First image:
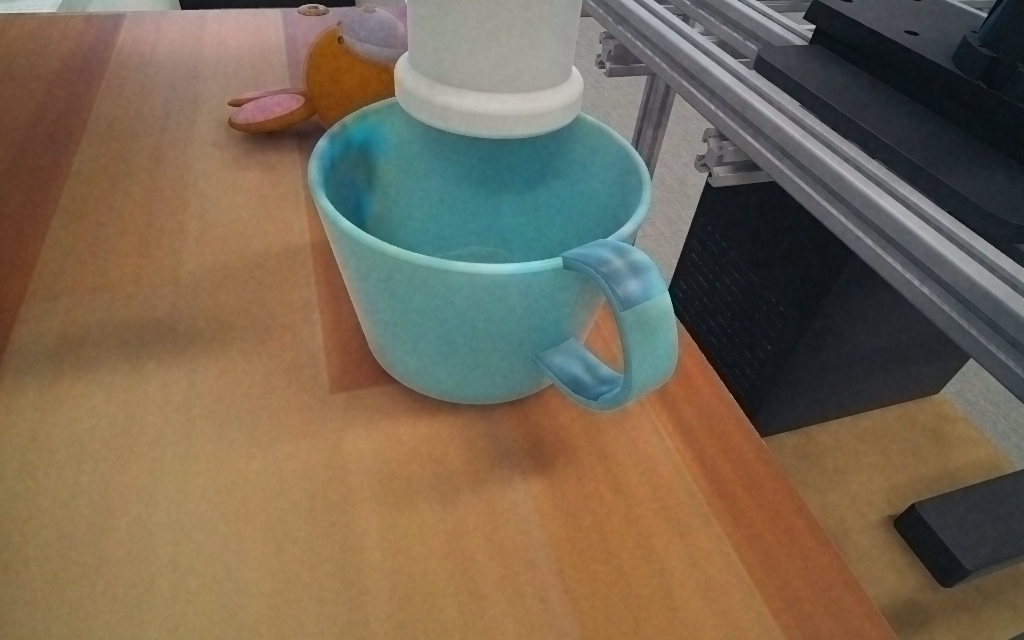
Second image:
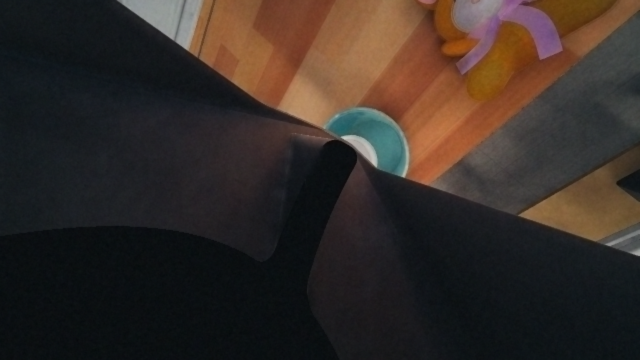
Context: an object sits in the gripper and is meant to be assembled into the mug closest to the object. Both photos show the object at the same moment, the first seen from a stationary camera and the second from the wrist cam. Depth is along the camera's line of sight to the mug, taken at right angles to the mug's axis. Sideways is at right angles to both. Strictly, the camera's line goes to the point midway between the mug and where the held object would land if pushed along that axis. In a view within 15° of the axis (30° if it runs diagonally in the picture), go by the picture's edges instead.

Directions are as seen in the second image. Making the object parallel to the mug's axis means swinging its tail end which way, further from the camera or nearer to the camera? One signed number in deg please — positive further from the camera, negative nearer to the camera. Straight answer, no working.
2.7
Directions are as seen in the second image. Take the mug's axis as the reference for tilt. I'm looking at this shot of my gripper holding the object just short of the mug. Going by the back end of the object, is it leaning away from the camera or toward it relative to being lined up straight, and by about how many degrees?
Toward the camera, 2.7°
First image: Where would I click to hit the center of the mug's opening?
(483, 160)
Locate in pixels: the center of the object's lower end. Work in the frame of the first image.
(488, 100)
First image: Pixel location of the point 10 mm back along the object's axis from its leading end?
(492, 34)
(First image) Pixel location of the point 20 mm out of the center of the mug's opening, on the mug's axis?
(490, 41)
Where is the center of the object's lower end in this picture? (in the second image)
(351, 161)
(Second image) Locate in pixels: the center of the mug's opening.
(357, 158)
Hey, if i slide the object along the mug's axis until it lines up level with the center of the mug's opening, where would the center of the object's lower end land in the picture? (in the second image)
(357, 158)
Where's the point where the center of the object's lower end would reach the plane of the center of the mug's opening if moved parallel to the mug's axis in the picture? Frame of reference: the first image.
(485, 161)
